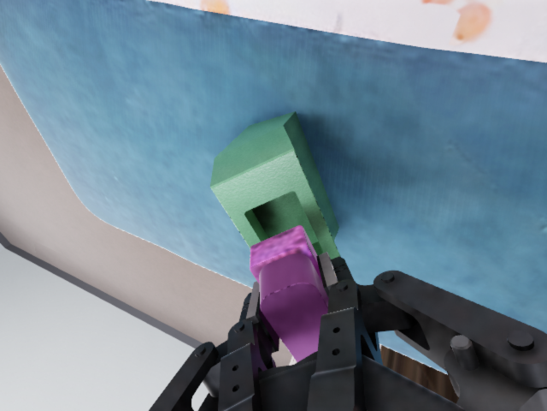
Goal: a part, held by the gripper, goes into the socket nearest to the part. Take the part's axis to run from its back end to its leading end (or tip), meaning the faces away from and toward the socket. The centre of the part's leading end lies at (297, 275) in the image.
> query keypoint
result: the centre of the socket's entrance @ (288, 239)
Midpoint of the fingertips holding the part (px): (297, 285)
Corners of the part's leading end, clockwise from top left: (248, 246), (301, 223), (340, 300), (294, 317)
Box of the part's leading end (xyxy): [248, 223, 340, 317]
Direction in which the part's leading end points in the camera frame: [-0.05, -0.46, 0.89]
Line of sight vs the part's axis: 41°
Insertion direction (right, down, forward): [-0.11, -0.52, 0.85]
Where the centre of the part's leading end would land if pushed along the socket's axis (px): (290, 246)
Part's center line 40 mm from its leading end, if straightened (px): (311, 333)
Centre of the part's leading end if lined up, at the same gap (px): (295, 267)
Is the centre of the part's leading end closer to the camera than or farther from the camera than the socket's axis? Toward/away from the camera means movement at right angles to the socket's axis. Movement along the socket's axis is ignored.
Farther
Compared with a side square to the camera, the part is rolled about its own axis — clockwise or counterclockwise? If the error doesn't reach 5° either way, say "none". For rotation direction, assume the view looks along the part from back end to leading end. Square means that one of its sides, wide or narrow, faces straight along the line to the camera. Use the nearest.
Counterclockwise
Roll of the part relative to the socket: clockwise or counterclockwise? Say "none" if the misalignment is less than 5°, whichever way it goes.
none
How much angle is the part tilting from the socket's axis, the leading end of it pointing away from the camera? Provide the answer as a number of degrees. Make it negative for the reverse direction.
5
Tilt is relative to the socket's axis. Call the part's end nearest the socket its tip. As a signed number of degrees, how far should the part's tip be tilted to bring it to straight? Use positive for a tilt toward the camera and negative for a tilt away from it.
+5°
